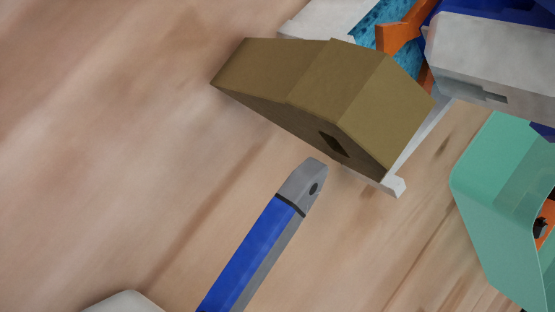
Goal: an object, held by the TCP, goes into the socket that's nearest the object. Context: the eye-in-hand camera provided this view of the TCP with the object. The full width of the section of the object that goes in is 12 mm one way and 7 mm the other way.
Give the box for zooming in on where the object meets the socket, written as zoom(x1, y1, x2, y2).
zoom(160, 82, 390, 312)
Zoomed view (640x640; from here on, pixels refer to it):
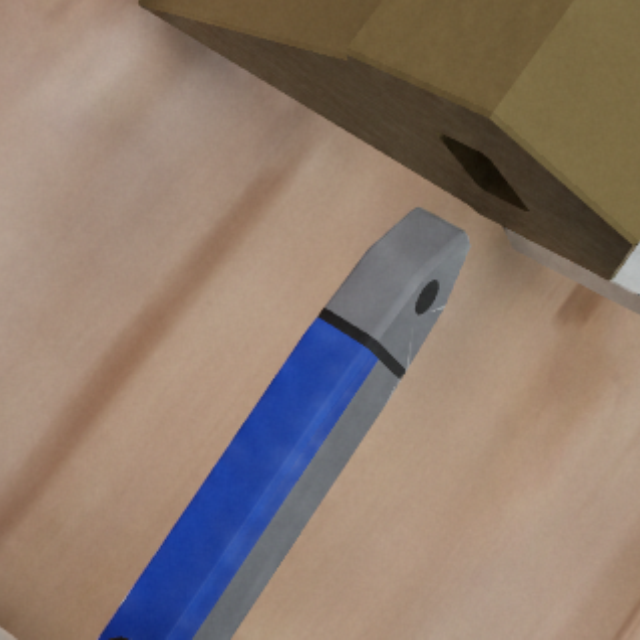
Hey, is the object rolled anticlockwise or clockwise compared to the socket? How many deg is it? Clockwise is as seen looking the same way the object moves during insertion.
Clockwise, 12 degrees
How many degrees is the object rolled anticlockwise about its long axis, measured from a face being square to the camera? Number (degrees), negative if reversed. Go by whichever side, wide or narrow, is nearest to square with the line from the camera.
25
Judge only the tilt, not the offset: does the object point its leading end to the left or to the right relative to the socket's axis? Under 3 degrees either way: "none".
none
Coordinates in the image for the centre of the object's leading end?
[445, 221]
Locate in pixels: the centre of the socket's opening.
[483, 172]
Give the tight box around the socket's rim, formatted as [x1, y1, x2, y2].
[432, 129, 532, 214]
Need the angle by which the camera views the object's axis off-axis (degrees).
79 degrees
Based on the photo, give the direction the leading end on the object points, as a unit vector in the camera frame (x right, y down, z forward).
[0.56, -0.81, 0.16]
